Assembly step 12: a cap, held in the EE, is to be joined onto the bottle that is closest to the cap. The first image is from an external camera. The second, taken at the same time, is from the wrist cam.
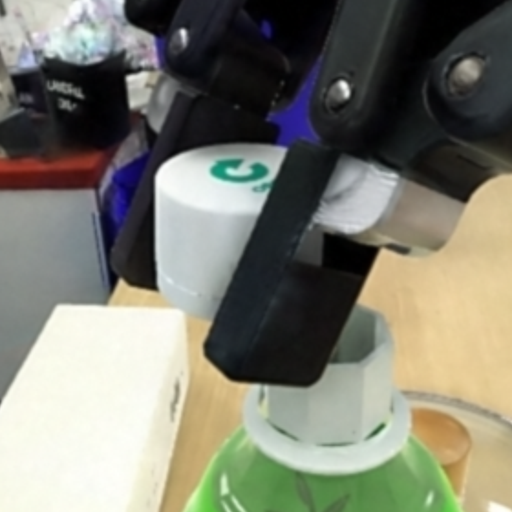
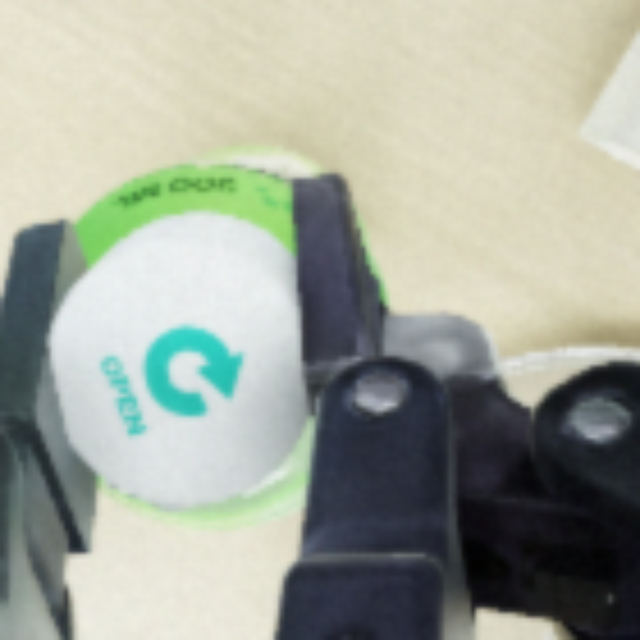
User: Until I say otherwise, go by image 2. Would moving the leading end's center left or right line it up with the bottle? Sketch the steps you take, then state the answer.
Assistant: Leading end at x=201, y=332, bottle at x=170, y=423
Gap along the axis ≈ 12.1 mm
Pushed straight on, it lands at x=209, y=317
Its miss has a component of 38.6 px right
Scale that way ≈ 7.5 px/mm
Offset = 38.6 / 7.5 = 5.1 mm
So: Left

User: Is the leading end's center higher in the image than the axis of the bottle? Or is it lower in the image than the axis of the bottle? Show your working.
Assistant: Leading end at x=201, y=332, bottle at x=170, y=423
Gap along the axis ≈ 12.1 mm
Pushed straight on, it lands at x=209, y=317
Its miss has a component of 107.7 px toward the top of the picture
Scale that way ≈ 7.44 px/mm
Offset = 107.7 / 7.44 = 14.5 mm
So: Higher

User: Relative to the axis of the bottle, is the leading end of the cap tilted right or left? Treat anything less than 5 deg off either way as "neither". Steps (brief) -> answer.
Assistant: Leading end at x=201, y=332
20 mm back along its center line: x=179, y=372
If it were straight, that would be at x=183, y=363
The difference has a component of 3.7 px left
At about 9.3 px/mm, that's 3.7 / 9.3 = 0.4 mm
Its back end leans asin(0.4 / 20) = 1° that way, so its leading end points right
So: neither

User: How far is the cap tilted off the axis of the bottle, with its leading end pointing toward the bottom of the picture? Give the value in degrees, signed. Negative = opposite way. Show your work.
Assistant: Leading end at x=201, y=332
20 mm back along its center line: x=179, y=372
If it were straight, that would be at x=183, y=363
The difference has a component of 9.8 px toward the bottom of the picture
At about 9.24 px/mm, that's 9.8 / 9.24 = 1.1 mm
Its back end leans asin(1.1 / 20) = 3° that way, so its leading end points toward the top of the picture
So: -3
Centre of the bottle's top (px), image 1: x=326, y=330
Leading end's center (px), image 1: x=241, y=279
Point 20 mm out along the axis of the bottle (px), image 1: x=327, y=234
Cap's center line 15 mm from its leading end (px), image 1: x=242, y=203
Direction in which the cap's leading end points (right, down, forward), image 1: [0.00, 0.90, 0.45]
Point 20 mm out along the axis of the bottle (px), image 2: x=150, y=464
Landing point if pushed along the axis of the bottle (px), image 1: x=243, y=336
